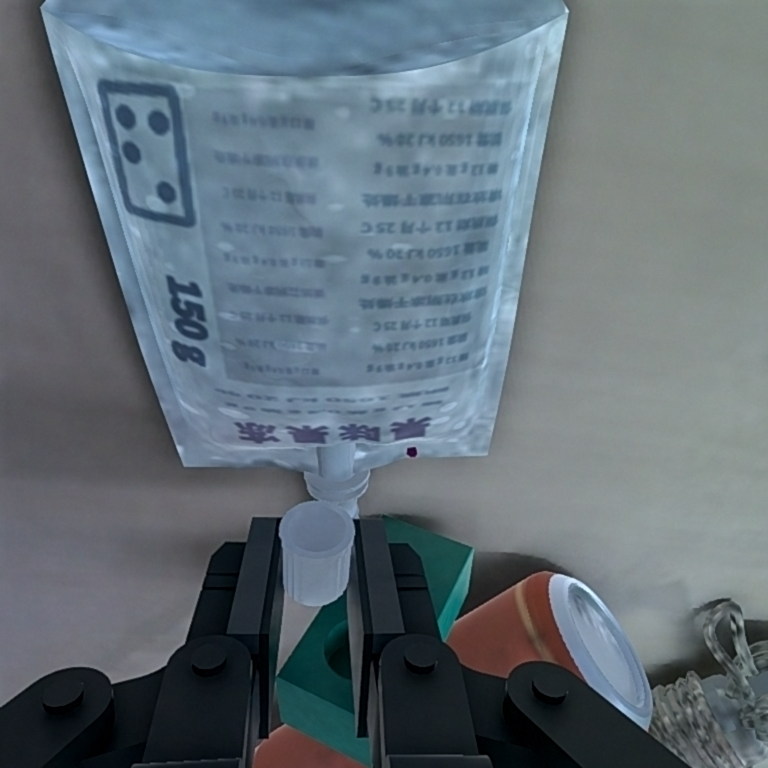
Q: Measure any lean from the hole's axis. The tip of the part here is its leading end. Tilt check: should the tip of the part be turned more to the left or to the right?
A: right
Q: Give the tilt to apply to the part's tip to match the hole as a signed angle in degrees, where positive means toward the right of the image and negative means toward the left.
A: +4°
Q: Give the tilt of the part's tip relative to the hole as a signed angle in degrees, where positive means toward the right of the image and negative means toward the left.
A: -4°
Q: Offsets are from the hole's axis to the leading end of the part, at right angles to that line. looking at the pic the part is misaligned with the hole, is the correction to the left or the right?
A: to the right
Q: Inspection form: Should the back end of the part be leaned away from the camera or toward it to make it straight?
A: The back end should be leaned 2° away from the camera.
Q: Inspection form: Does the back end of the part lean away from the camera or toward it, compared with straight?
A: The back end leans 2° toward the camera.
